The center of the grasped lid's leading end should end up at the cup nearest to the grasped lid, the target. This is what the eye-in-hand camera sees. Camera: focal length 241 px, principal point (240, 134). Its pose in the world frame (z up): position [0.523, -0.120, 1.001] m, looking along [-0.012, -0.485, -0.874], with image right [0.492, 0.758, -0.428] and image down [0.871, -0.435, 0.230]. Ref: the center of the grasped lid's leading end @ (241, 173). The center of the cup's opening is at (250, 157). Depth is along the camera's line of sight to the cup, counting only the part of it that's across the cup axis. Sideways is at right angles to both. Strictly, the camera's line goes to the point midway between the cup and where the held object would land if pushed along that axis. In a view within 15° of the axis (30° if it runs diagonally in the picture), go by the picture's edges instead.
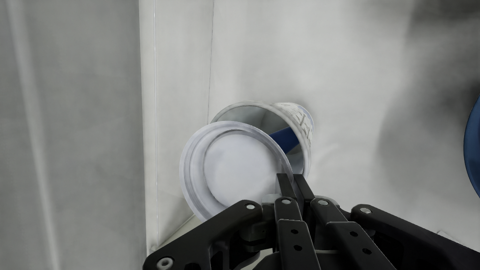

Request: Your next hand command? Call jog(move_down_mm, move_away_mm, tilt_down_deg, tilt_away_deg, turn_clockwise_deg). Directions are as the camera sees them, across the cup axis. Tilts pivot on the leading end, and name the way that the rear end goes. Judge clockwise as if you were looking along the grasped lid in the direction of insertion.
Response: jog(-5.1, -13.0, 0, 4, 0)
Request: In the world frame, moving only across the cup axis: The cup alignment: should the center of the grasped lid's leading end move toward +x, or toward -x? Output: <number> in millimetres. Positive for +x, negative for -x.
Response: -7.8
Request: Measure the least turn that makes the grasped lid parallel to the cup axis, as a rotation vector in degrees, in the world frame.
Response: [4, 0, 0]
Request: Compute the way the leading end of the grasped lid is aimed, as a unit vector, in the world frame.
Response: [0.01, -0.07, -1.00]
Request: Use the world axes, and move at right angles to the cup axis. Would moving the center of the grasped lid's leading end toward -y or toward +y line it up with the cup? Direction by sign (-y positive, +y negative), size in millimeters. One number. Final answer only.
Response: -11.6
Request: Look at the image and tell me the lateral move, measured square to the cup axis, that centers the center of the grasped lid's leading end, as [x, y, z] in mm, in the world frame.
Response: [-7.8, 11.6, 0.0]
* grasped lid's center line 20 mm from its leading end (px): (231, 183)
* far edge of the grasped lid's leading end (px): (213, 197)
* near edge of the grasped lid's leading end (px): (275, 145)
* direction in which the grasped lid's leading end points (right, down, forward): [0.38, -0.19, 0.91]
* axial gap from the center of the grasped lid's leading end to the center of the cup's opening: 5.2 mm
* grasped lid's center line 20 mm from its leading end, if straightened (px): (230, 183)
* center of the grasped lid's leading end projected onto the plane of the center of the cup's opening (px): (244, 171)
